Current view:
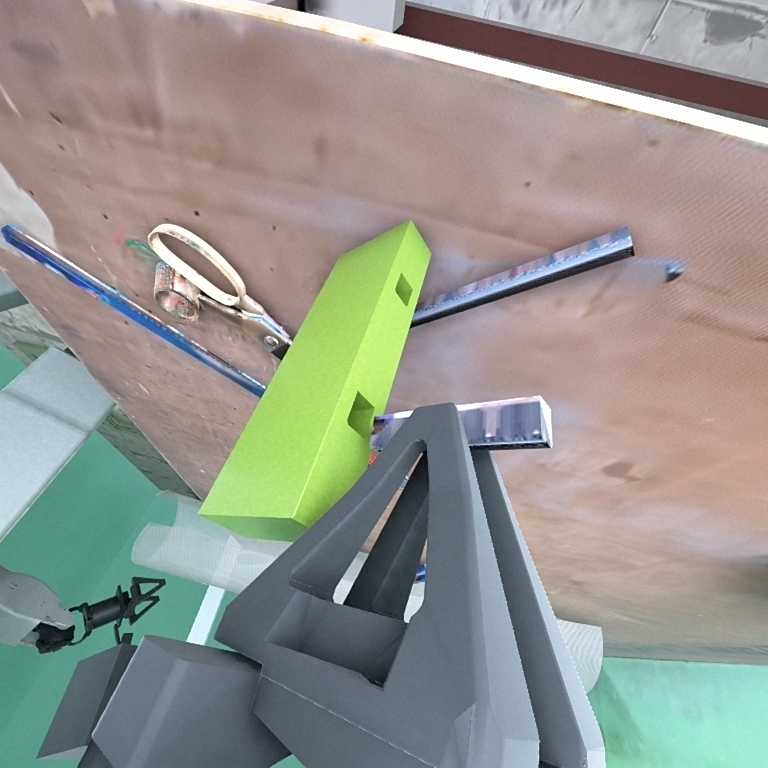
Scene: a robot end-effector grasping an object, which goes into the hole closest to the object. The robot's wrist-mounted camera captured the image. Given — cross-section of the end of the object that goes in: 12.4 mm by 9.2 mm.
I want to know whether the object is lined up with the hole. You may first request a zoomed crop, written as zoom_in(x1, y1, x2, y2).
zoom_in(290, 320, 500, 530)
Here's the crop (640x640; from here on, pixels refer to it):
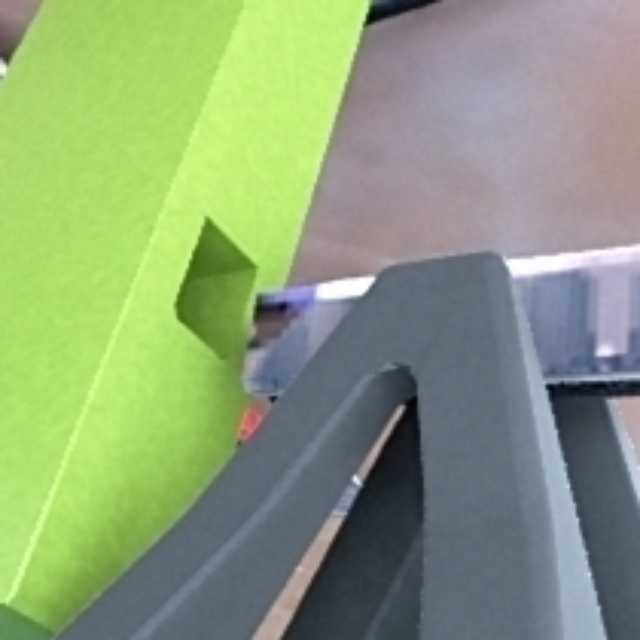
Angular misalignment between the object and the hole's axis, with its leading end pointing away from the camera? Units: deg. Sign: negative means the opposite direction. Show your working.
If it were straight, the object would be seen about 53° from end-on
It's seen about 51° from end-on
Its tail end leans 53 - 51 = 2° towards the camera, so its leading end points away from the camera
Answer: 2
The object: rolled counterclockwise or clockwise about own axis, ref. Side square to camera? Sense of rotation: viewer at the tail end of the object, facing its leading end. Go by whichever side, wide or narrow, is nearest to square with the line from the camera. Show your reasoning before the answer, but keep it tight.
Across its leading end, its midline runs from (265, 401) to (280, 307)
Square to the camera, that would run from (278, 403) to (268, 303)
So it's rolled about 24° clockwise
Answer: Clockwise
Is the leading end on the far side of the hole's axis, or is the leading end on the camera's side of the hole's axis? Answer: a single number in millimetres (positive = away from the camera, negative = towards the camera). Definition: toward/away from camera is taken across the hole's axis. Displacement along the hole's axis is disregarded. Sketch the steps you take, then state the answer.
Leading end at (273, 353), hole at (217, 289)
Gap along the axis ≈ 7.6 mm
Pushed straight in, it lands at (223, 359)
Its miss has a component of 3.5 px towards the camera
Scale that way ≈ 5.26 px/mm
Offset = 3.5 / 5.26 = 0.7 mm
Answer: -0.7
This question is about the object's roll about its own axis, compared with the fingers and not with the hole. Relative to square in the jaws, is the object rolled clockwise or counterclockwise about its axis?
Counterclockwise
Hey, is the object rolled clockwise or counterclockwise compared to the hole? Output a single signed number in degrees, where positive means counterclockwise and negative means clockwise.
12
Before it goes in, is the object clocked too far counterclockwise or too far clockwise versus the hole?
counterclockwise
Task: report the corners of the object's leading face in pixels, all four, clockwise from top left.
(256, 292), (303, 321), (289, 413), (240, 388)
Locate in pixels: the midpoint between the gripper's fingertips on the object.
(483, 287)
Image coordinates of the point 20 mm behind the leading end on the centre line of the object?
(418, 337)
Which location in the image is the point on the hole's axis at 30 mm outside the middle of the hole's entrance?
(429, 251)
